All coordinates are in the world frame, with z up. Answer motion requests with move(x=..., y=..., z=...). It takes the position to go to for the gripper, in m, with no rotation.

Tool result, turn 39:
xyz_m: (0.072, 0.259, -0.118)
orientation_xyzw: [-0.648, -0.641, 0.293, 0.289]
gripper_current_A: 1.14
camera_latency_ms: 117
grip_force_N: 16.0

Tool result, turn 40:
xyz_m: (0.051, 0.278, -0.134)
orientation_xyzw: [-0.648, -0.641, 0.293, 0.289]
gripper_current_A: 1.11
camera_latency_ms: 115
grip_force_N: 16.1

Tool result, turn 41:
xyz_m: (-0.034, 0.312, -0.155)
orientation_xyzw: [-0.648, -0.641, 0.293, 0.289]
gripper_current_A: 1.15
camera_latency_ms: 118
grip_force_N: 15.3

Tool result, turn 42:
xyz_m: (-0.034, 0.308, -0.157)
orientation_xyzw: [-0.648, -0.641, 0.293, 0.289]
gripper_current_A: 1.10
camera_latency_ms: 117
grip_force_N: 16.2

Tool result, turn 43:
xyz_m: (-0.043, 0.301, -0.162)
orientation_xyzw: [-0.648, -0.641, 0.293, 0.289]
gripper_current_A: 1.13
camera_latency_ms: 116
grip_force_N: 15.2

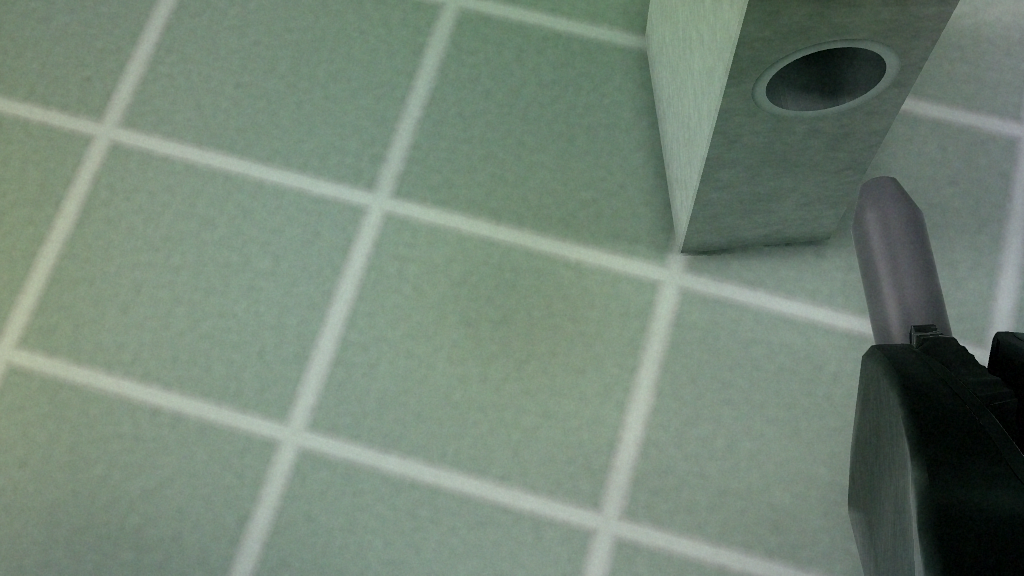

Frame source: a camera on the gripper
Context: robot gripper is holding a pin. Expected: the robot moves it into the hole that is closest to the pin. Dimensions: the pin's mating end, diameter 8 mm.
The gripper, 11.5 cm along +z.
move(x=-0.043, y=0.301, z=-0.047)
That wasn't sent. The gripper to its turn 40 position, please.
move(x=0.051, y=0.278, z=-0.134)
